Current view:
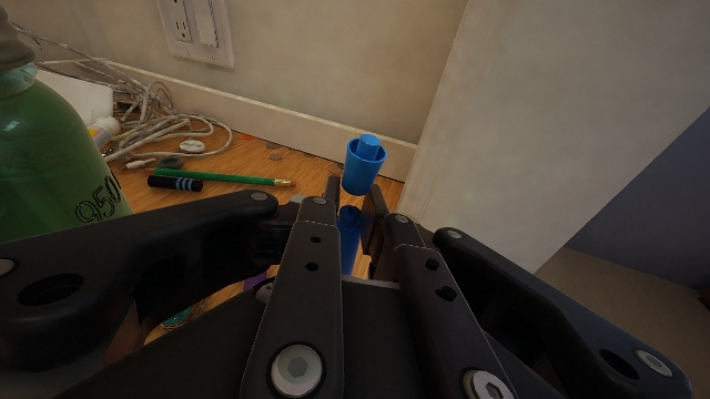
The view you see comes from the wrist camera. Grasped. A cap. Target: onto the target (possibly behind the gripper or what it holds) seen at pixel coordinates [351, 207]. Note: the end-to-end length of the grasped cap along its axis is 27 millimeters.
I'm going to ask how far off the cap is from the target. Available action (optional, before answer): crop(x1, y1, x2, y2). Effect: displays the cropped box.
crop(320, 100, 440, 220)
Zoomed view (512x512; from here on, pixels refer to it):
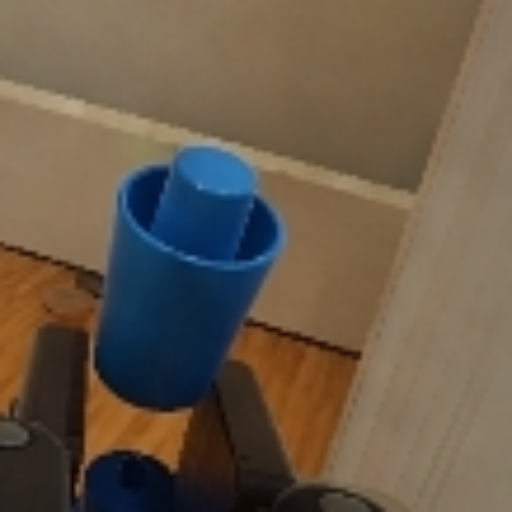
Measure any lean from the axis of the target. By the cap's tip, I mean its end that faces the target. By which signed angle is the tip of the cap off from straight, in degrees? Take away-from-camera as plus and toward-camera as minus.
+7°
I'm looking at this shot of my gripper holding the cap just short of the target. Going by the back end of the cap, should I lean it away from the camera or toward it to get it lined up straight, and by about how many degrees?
Away from the camera, 7°
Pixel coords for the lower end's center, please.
(152, 369)
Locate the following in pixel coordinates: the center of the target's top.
(134, 460)
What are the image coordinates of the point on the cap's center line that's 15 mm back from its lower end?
(184, 268)
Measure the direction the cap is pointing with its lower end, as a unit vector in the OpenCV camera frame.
[-0.23, 0.68, 0.69]
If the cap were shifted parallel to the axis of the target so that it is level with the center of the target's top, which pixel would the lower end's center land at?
(134, 462)
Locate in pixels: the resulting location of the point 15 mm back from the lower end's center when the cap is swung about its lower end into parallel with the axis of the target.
(173, 256)
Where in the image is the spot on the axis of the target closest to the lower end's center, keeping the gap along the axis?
(152, 367)
